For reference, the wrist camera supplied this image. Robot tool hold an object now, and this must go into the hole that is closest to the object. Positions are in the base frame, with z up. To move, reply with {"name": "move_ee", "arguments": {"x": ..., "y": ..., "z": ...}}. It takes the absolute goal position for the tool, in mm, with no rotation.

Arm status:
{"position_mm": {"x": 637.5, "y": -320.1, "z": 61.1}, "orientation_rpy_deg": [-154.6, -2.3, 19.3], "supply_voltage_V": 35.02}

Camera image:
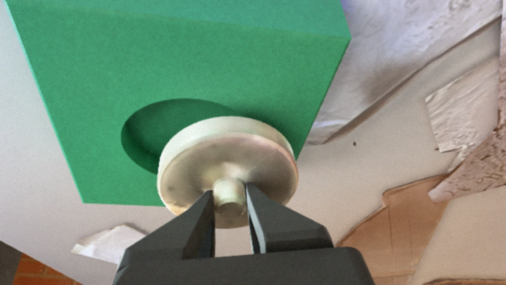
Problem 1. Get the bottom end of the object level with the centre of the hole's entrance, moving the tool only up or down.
{"name": "move_ee", "arguments": {"x": 637.5, "y": -320.1, "z": 51.0}}
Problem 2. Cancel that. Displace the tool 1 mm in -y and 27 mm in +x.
{"name": "move_ee", "arguments": {"x": 664.5, "y": -321.1, "z": 61.1}}
